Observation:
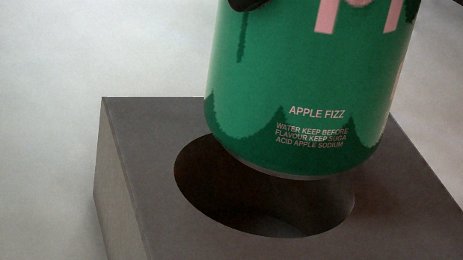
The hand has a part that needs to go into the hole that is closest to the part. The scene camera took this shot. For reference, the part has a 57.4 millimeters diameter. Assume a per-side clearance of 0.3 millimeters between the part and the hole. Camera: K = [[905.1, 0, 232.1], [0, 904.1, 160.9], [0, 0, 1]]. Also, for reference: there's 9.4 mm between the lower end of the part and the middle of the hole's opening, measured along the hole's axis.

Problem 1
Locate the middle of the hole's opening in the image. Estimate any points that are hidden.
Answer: [264, 179]
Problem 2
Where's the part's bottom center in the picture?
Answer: [288, 136]
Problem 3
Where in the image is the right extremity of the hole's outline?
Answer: [355, 199]
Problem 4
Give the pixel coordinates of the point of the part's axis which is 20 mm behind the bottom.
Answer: [299, 83]
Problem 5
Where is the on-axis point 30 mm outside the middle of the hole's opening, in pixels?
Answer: [282, 98]
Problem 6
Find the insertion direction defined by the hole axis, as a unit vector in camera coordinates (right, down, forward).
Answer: [-0.16, 0.82, 0.55]
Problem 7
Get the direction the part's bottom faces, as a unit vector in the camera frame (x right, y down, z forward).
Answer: [-0.14, 0.80, 0.58]
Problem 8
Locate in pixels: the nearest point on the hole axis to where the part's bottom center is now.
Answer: [270, 154]
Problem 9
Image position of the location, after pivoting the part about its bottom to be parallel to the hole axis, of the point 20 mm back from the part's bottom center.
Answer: [300, 83]
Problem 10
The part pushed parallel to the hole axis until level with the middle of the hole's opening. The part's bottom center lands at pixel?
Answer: [283, 160]
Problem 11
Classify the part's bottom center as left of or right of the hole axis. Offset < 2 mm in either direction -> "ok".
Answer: Right
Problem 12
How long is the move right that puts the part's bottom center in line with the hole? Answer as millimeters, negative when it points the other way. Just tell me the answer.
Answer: -4.3
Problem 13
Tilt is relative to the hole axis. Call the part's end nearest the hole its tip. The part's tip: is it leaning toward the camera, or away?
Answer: away
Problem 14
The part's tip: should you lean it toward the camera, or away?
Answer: toward
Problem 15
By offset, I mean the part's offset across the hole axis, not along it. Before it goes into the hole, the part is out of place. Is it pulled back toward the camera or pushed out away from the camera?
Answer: Pushed out
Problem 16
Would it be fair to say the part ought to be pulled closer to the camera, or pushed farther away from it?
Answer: pulled
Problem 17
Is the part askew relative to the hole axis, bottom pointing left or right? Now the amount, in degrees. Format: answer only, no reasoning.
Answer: 1° right
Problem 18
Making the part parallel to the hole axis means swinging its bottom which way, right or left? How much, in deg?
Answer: 1° left
